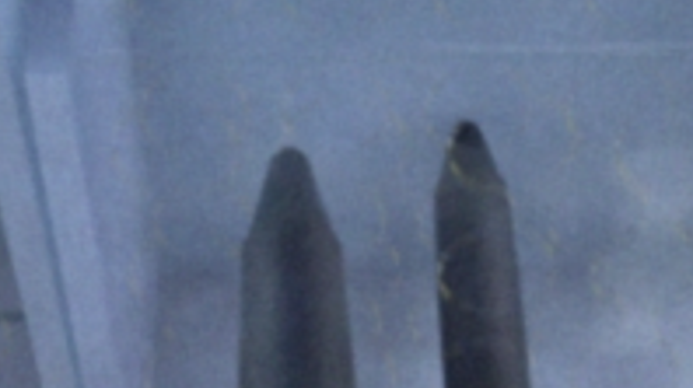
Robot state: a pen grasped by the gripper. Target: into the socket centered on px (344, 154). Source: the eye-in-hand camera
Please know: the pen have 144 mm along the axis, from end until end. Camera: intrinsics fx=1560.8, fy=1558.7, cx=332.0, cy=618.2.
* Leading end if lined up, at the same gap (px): (345, 176)
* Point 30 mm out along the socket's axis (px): (353, 369)
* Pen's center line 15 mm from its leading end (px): (292, 270)

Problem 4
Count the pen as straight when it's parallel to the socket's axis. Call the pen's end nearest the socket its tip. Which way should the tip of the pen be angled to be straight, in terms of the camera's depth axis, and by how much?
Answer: Away from the camera, 5°

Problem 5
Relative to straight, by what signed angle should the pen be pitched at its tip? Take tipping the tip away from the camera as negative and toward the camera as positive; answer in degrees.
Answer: -5°

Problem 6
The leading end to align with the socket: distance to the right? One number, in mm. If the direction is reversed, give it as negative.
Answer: 5.6

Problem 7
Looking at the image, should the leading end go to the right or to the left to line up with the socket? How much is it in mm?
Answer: 5.6 mm right
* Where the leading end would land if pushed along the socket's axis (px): (288, 133)

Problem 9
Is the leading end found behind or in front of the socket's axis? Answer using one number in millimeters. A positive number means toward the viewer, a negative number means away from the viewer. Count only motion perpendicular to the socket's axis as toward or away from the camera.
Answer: 2.8

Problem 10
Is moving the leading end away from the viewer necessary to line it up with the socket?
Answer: Yes
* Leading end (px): (289, 155)
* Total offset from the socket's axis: 6.3 mm
